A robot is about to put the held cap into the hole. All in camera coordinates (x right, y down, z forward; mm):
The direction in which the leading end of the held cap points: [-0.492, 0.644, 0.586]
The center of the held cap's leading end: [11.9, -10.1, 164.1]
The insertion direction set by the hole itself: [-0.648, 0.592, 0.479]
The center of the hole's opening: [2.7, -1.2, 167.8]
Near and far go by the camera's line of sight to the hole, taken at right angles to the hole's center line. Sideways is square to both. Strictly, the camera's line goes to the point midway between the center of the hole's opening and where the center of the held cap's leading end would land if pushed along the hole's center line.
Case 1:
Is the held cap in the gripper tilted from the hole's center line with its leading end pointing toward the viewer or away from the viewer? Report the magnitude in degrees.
away, 8 degrees
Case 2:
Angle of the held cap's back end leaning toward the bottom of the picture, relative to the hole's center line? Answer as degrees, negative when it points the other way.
-8
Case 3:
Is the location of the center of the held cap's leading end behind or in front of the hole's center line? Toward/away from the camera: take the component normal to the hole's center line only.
behind
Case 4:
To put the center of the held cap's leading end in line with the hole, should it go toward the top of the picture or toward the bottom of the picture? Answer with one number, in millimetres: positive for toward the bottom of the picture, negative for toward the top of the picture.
+0.3
